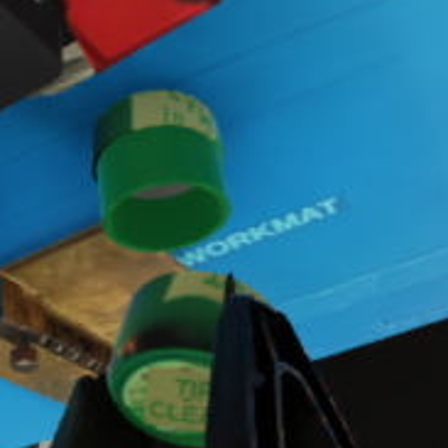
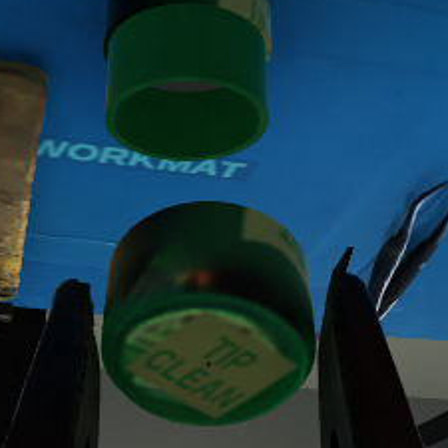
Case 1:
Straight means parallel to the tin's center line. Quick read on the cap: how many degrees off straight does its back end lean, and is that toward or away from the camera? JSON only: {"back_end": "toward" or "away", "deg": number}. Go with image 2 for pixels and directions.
{"back_end": "toward", "deg": 27}

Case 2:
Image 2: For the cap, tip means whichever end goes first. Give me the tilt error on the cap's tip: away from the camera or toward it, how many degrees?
Away from the camera, 27°

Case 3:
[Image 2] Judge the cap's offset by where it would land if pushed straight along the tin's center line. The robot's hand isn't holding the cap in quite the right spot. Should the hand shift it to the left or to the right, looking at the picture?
It should shift it to the left.

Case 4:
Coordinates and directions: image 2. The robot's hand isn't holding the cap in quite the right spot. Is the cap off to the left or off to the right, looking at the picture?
It's off to the right.

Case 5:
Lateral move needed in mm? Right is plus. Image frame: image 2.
-3.3 mm

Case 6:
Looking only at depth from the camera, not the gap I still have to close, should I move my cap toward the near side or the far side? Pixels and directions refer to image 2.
Toward the near side.

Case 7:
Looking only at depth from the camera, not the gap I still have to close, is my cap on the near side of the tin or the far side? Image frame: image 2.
It's on the far side.
